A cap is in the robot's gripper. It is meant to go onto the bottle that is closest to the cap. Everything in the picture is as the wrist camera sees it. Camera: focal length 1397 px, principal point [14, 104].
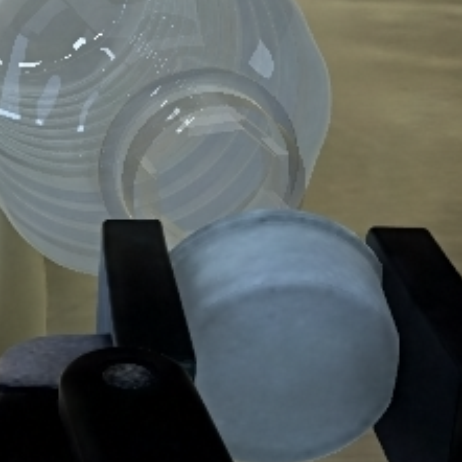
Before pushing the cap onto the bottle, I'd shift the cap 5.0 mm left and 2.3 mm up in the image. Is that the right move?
Not yet. That move goes the wrong way. Tilt the cap's rear end 7° right and 13° up in the image, pivoting on its leading end. Shift the cap 5.0 mm right and 2.3 mm up in the image. Then push it straight on.

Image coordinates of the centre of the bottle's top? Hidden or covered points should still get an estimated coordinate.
[220, 191]

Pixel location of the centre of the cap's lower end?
[264, 312]

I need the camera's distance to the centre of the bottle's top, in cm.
20.1 cm

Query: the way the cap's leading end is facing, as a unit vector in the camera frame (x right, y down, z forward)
[0.00, -0.47, 0.88]

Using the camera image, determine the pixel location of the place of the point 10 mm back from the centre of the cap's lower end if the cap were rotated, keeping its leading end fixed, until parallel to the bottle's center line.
[292, 348]

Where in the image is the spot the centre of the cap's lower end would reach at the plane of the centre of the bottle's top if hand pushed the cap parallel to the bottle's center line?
[185, 209]

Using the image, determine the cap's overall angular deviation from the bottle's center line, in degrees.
15°
